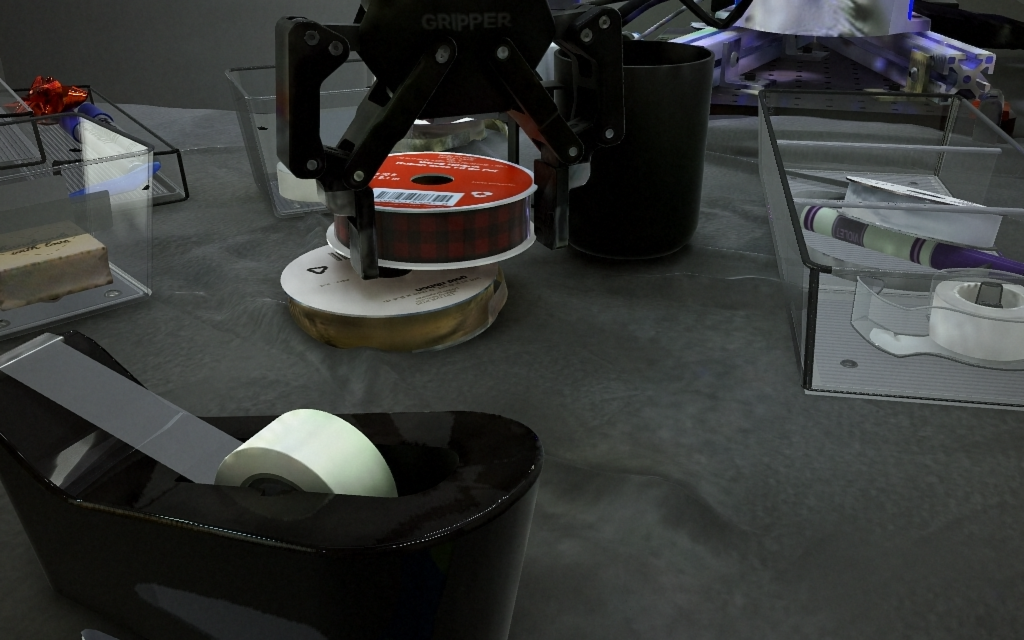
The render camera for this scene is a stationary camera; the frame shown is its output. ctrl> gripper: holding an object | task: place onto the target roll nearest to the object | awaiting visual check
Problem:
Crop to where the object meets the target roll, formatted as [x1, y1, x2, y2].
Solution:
[260, 40, 620, 400]
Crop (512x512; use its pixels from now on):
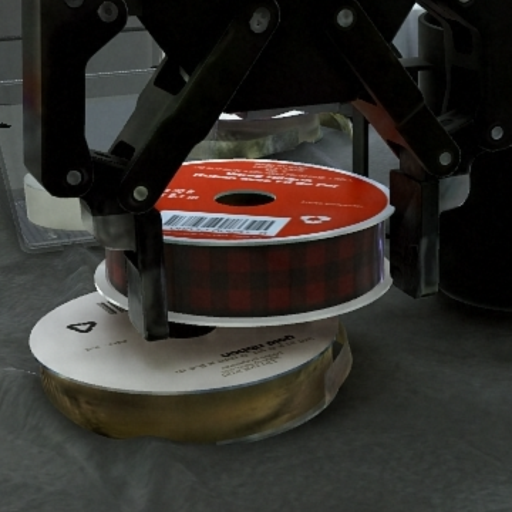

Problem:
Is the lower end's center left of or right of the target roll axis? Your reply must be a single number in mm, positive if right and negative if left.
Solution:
7

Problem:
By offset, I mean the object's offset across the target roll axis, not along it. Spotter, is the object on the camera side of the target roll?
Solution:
No

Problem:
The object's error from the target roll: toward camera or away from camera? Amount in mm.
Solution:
Away from camera, 10 mm.

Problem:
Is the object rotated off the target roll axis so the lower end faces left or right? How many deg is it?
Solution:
Left, 1°

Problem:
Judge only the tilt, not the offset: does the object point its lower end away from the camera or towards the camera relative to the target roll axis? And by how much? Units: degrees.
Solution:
Towards, 1°

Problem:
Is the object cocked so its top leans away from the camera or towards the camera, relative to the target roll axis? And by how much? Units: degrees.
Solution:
Away, 1°

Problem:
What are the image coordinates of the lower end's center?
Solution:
(246, 273)

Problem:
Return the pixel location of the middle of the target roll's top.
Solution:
(225, 315)

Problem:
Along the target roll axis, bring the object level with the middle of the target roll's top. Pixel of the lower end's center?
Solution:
(247, 304)

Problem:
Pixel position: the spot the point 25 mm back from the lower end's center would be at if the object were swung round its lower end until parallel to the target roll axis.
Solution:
(243, 201)
